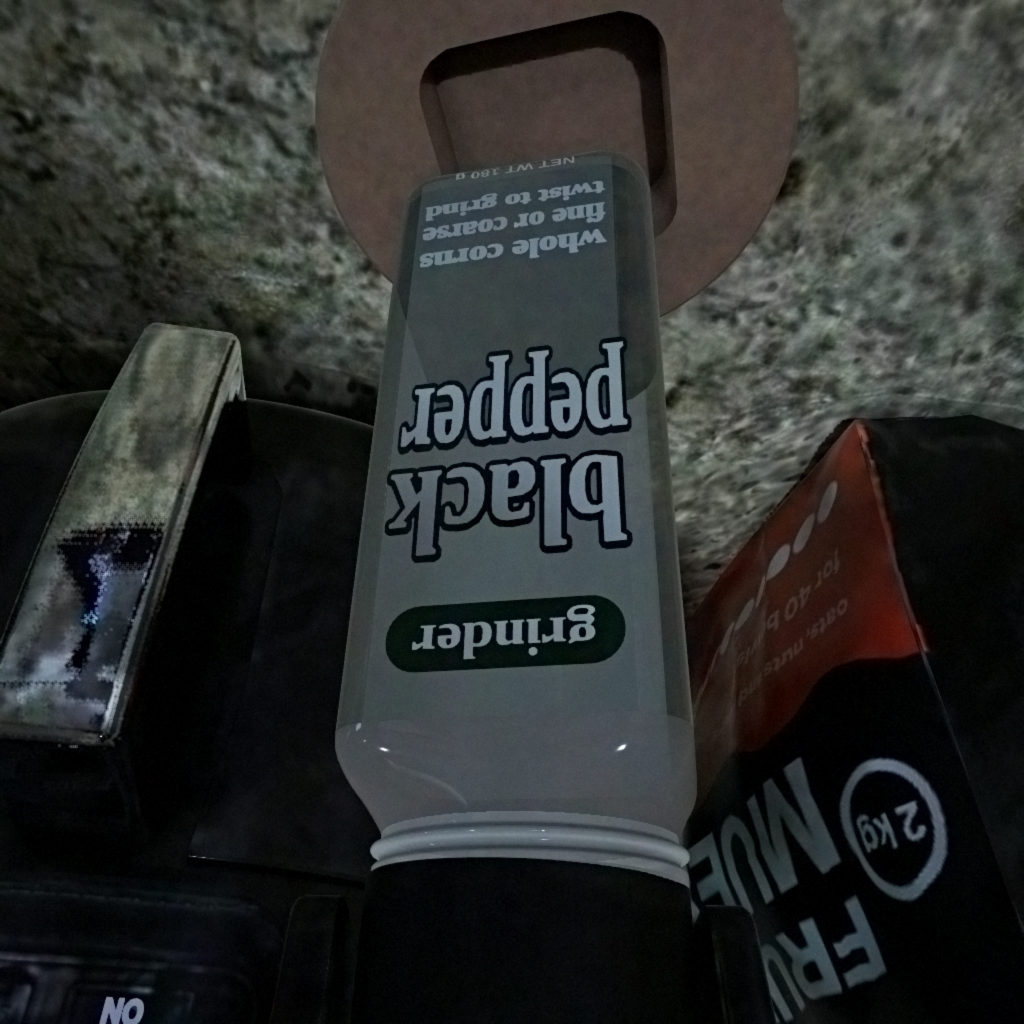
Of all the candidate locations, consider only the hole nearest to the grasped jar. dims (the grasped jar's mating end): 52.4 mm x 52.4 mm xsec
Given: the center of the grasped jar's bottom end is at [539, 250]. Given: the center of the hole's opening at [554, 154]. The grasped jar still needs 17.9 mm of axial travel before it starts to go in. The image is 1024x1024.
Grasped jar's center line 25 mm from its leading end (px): [538, 332]
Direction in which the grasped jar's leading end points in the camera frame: [0.03, -0.86, 0.51]
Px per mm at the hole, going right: 4.3
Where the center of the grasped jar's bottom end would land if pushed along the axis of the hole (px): [539, 209]
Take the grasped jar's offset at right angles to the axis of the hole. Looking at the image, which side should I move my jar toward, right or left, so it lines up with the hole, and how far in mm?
Right, 3.9 mm
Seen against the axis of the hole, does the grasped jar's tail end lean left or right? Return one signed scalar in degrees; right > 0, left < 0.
-1.0
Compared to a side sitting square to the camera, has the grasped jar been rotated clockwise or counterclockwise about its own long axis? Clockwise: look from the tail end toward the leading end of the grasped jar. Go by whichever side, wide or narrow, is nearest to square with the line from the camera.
Counterclockwise
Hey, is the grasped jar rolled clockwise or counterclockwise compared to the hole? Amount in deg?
Clockwise, 0.9 deg
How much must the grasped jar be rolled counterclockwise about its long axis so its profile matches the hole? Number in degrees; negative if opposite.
0.9
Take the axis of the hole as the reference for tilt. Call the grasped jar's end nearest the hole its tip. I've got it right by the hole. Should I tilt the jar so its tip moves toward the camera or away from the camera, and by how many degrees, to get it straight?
Tip away from the camera, 10.8°
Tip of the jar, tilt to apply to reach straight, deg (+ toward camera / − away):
-10.8°
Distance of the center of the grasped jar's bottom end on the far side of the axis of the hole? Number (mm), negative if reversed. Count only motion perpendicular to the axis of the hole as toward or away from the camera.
13.6
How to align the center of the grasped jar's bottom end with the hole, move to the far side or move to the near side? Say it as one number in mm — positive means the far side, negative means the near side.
-13.6
